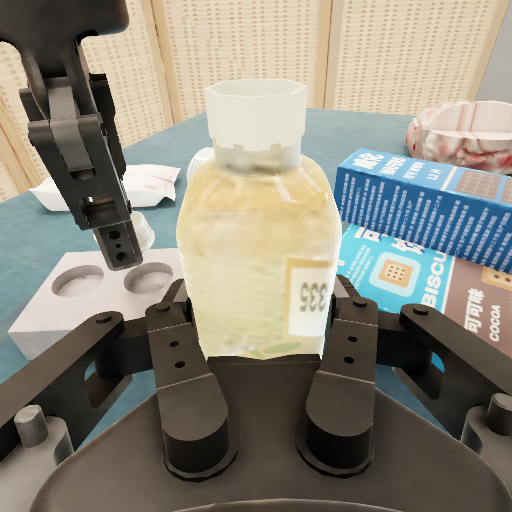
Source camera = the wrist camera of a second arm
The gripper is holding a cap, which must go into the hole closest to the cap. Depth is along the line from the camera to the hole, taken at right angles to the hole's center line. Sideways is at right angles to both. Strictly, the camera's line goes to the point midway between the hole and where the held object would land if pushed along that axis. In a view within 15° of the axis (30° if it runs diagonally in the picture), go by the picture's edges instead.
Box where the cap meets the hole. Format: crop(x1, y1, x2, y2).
crop(60, 190, 190, 320)
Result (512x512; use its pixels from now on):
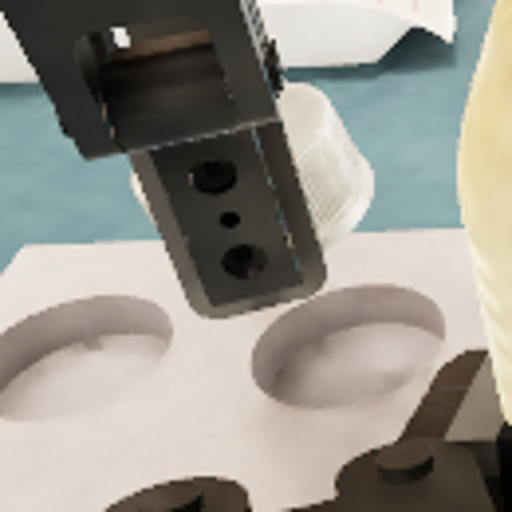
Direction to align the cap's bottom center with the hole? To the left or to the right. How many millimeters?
5.7 mm right
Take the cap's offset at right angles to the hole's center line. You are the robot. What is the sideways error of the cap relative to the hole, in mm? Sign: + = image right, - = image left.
-5.7 mm
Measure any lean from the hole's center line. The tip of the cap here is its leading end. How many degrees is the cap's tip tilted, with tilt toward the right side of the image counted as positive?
11°
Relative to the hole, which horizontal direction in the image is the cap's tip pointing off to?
Right
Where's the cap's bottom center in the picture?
(277,217)
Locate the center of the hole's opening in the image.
(349,342)
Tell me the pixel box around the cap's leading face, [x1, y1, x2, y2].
[177, 154, 374, 287]
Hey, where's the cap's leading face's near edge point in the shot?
(292,271)
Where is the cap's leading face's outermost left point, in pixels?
(177,261)
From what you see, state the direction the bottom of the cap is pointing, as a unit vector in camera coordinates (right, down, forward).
[0.21, 0.73, 0.65]
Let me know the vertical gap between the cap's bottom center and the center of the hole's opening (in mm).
31.9
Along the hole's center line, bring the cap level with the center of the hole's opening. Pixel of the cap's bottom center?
(319,350)
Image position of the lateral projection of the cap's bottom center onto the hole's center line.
(309,210)
